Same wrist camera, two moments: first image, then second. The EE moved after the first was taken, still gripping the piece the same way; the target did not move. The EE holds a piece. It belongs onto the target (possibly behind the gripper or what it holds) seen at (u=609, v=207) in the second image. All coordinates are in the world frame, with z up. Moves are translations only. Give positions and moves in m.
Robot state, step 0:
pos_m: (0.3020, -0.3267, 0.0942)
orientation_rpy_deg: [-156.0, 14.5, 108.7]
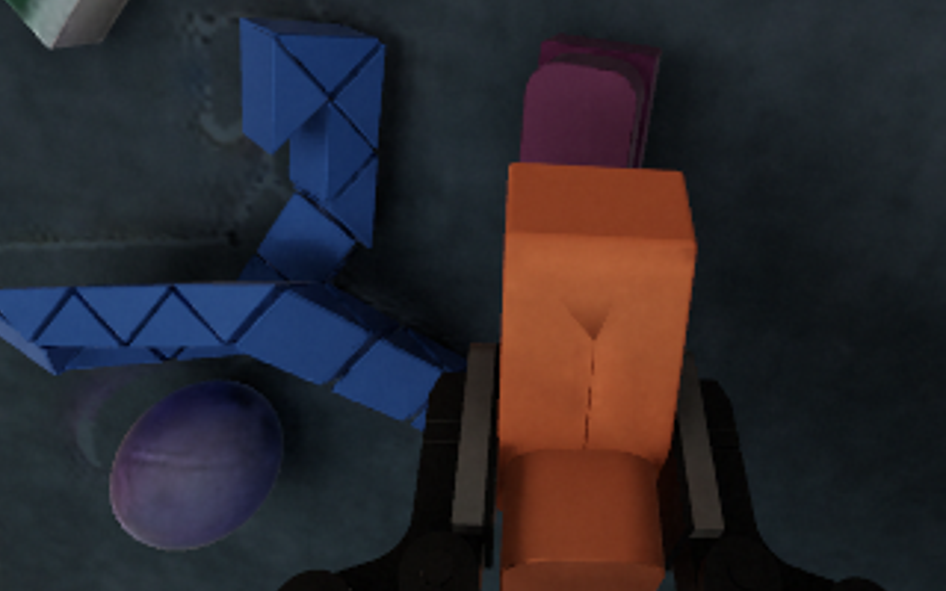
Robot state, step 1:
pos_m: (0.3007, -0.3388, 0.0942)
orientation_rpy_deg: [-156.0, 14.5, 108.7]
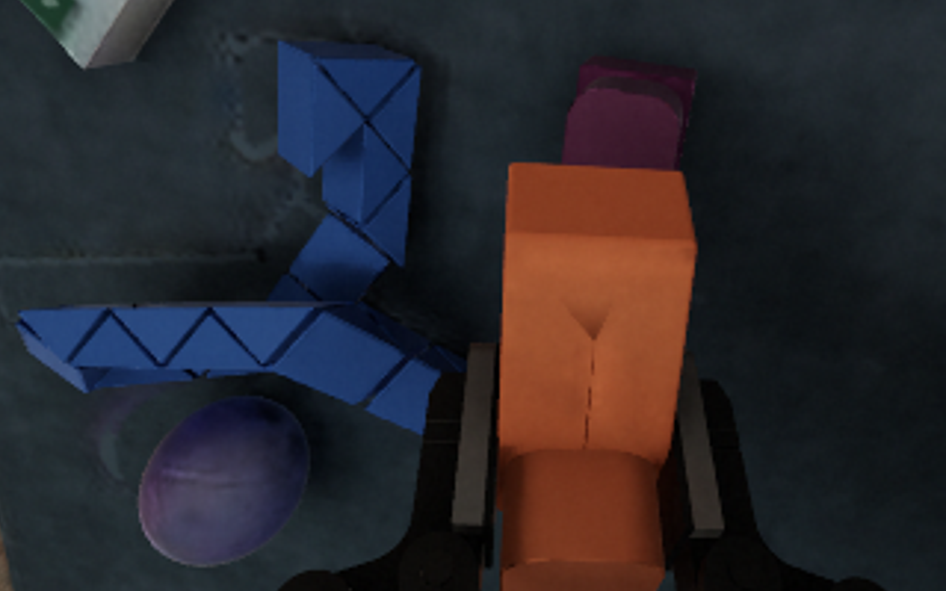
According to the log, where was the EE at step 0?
(0.3020, -0.3267, 0.0942)
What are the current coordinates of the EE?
(0.3007, -0.3388, 0.0942)
